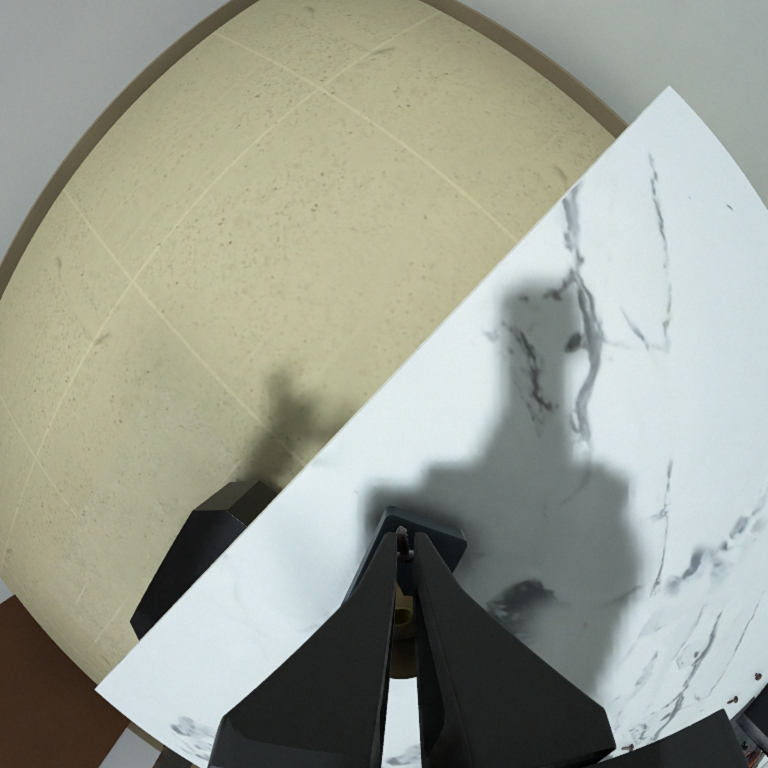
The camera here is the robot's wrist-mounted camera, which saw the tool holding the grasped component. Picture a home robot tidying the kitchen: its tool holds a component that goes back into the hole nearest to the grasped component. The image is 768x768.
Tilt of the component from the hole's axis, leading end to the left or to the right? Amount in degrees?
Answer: Right, 1°
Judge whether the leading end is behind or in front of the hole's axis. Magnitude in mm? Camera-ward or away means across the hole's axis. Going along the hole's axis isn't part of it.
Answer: Behind, 4.1 mm
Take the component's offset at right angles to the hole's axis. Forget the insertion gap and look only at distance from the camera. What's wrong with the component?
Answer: Too far from the camera.
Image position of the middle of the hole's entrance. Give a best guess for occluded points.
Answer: (398, 616)
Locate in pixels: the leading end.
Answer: (405, 561)
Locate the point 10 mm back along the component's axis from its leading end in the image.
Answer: (401, 530)
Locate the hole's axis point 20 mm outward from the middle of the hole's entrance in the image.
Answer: (390, 562)
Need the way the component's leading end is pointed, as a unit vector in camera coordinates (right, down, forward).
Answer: [0.14, 0.99, -0.04]
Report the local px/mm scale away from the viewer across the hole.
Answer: 1.9
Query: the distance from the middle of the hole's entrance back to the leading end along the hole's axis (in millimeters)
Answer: 17.3 mm
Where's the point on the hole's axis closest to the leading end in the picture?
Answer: (391, 570)
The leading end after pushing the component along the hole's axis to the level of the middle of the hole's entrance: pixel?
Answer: (411, 606)
